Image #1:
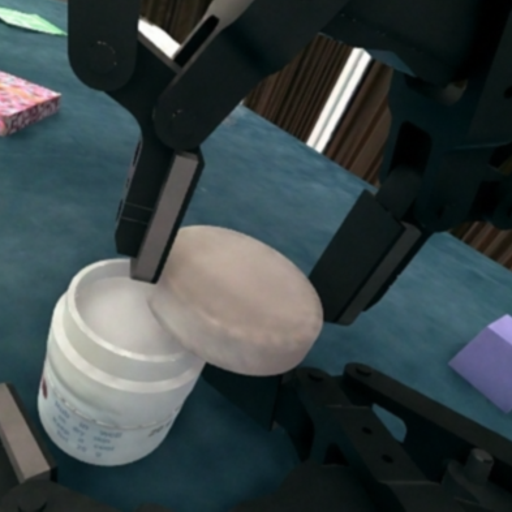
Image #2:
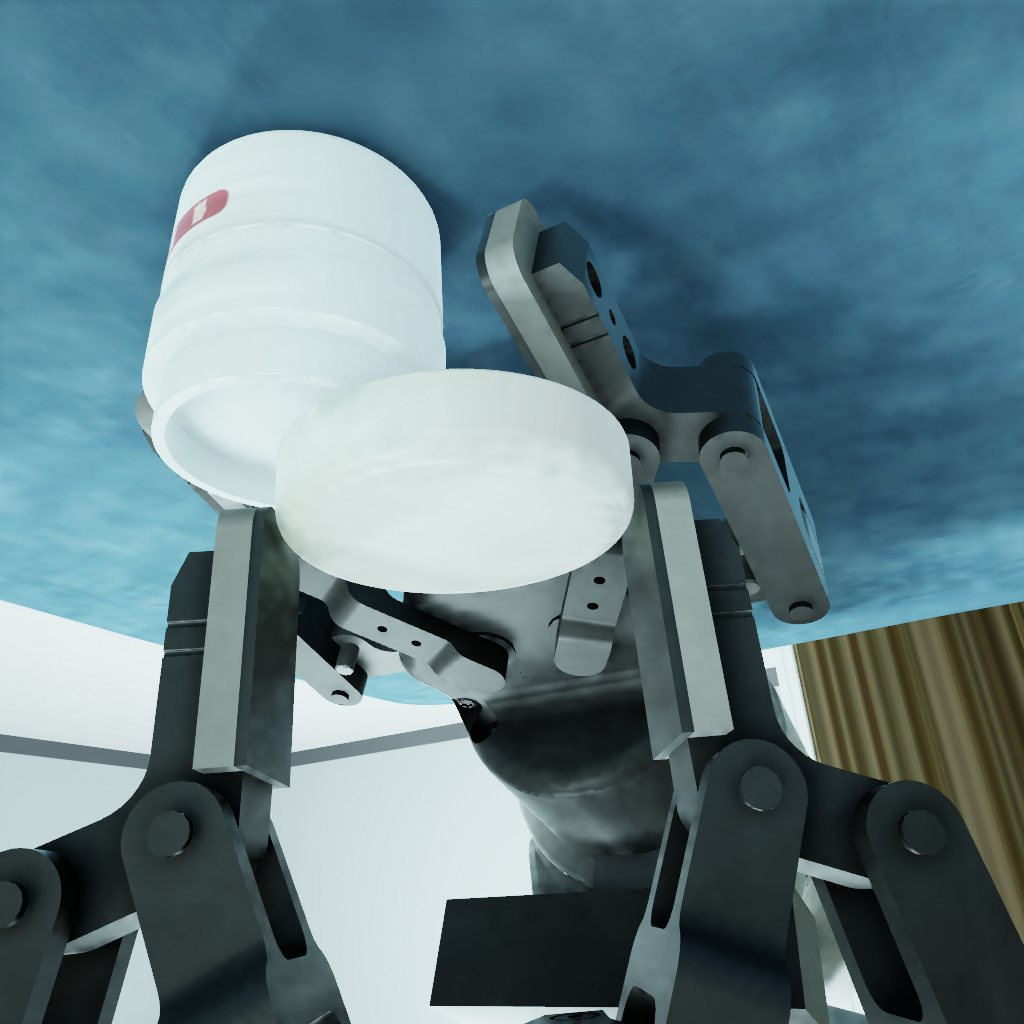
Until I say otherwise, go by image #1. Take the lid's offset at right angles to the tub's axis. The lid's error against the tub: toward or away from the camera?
Away
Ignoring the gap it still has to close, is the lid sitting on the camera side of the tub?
No
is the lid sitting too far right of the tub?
yes
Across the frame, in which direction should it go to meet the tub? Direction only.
left
